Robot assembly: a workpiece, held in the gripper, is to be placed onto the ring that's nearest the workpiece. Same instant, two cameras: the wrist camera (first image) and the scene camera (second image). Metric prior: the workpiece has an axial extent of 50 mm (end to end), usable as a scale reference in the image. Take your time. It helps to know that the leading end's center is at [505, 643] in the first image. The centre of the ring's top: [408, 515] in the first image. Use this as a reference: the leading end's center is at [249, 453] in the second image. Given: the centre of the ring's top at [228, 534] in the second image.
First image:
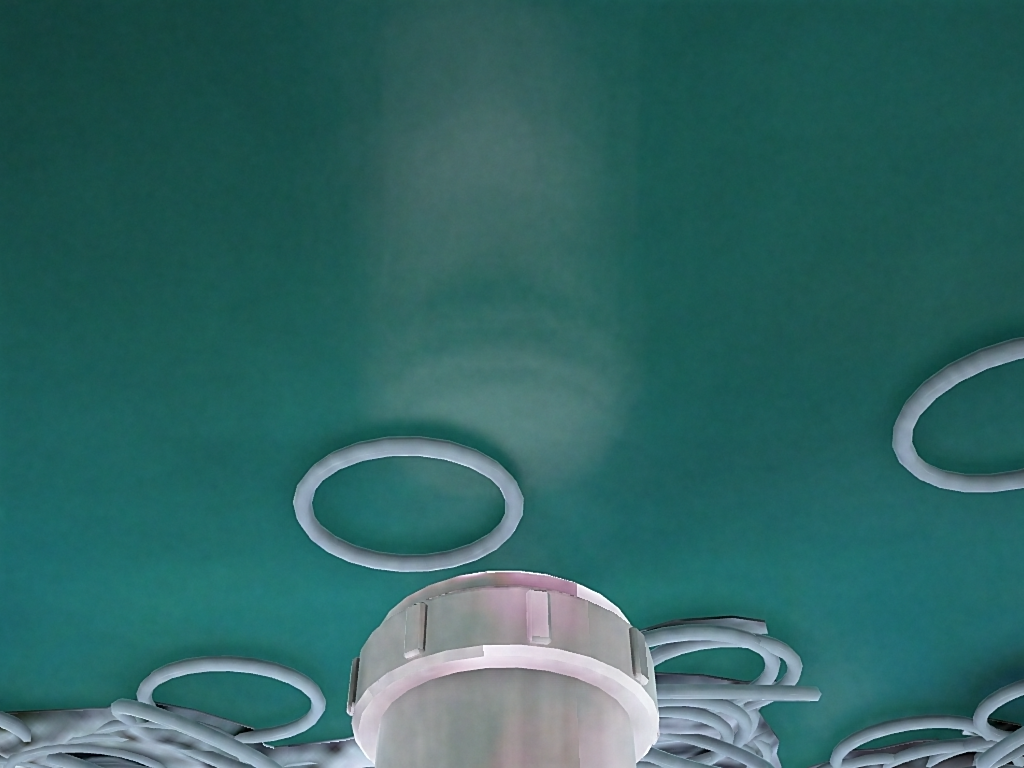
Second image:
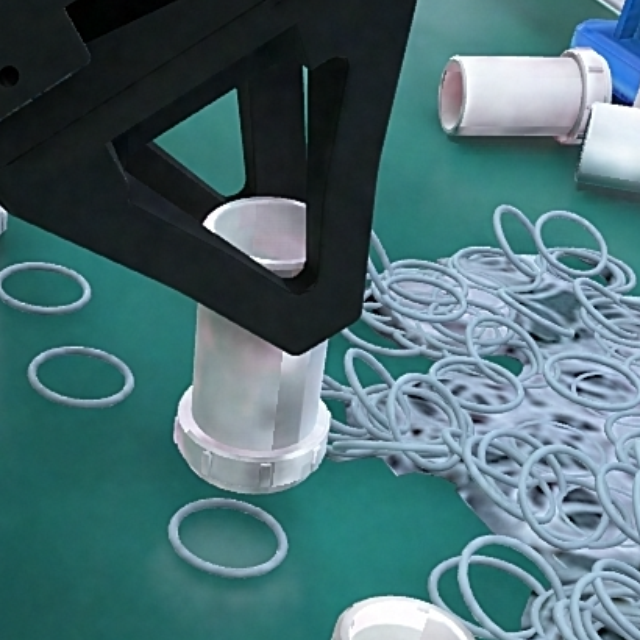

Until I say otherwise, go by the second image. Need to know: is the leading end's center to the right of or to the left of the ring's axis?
Right

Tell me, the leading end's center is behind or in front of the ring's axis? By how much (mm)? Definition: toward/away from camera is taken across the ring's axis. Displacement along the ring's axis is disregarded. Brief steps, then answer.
The second image: leading end at [249, 453], ring at [228, 534]
The first image: leading end at [505, 643], ring at [408, 515]
Let g be the gap along the axis, d the offset away from the second image's camera, and s the offset to the right in the second image
s ≈ 0.9 mm
In the second image it looks 16.6 mm out along the axis: 0.79 g + 0.61 d = 16.6
In the first image it looks 10.3 mm across the axis (right is positive): 0.92 d - 0.39 s = 10.3
Solving: g = 12.1 mm, d = 11.6 mm
So: Behind, 11.6 mm

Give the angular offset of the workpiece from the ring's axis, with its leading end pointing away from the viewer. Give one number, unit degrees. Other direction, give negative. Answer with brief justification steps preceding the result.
Leading end at [249, 453]
50 mm back along its center line: [272, 231]
If it were straight, that would be at [297, 225]
The difference has a component of 9.1 px toward the viewer
At about 2.46 px/mm, that's 9.1 / 2.46 = 3.7 mm
Its rear end leans asin(3.7 / 50) = 4° that way, so its leading end points away from the viewer
So: 4

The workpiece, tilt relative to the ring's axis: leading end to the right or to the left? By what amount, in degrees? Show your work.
Leading end at [249, 453]
50 mm back along its center line: [272, 231]
If it were straight, that would be at [297, 225]
The difference has a component of 23.1 px to the left
At about 5.64 px/mm, that's 23.1 / 5.64 = 4.1 mm
Its rear end leans asin(4.1 / 50) = 5° that way, so its leading end points to the right
So: Right, 5 degrees
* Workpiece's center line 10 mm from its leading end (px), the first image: [505, 731]
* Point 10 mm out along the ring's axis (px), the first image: [406, 599]
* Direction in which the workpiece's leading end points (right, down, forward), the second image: [-0.04, 0.73, 0.68]
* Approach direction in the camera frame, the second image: [-0.14, 0.76, 0.63]
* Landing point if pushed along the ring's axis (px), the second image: [239, 501]
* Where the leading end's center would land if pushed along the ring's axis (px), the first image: [502, 543]
